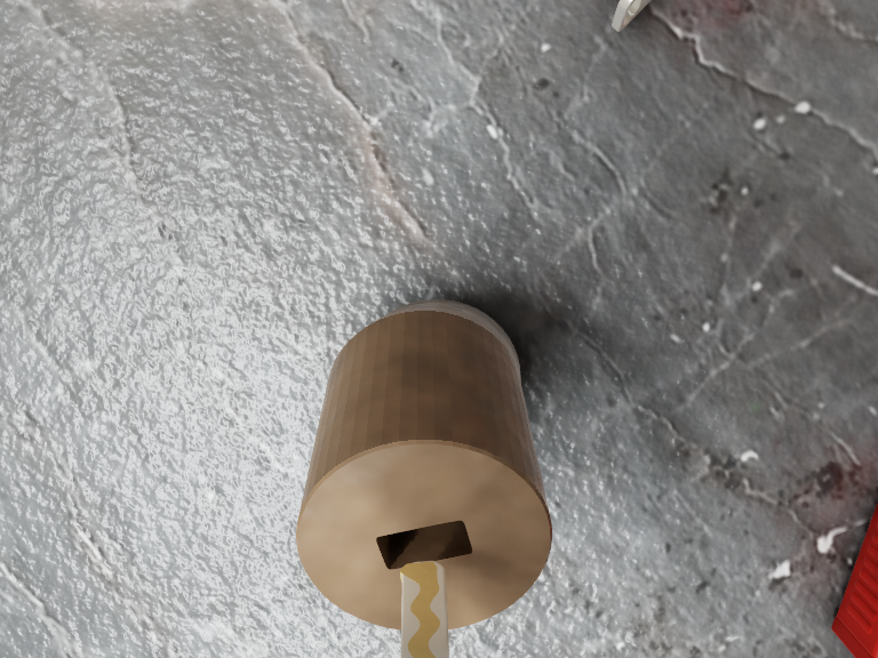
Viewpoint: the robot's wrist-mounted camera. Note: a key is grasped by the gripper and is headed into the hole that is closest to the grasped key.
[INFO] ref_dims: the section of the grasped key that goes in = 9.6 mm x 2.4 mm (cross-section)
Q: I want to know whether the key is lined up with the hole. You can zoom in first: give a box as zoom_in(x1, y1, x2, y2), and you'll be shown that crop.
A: zoom_in(320, 420, 550, 650)
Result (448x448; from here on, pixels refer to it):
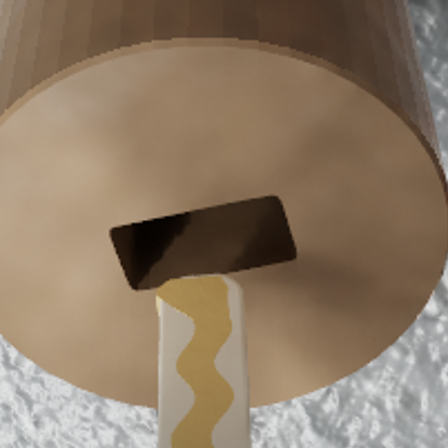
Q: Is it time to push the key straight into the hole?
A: No. Twist the key 9.5° counterclockwise, as seen from its tail end. Then guide it straight in.
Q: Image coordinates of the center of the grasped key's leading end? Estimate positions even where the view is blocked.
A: (199, 283)
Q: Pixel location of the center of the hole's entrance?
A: (203, 243)
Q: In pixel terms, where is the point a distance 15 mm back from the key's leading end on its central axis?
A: (201, 433)
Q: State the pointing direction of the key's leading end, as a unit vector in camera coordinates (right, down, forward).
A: [-0.03, -0.47, 0.88]
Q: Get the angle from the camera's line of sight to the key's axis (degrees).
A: 45.7°
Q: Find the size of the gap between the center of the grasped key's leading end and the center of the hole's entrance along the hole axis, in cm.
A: 0.45 cm
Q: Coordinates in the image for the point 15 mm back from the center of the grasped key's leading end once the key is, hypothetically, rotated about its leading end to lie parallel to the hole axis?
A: (199, 434)
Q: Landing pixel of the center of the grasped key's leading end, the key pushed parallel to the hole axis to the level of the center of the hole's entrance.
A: (199, 243)
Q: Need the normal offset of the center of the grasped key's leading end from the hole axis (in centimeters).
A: 0.04 cm
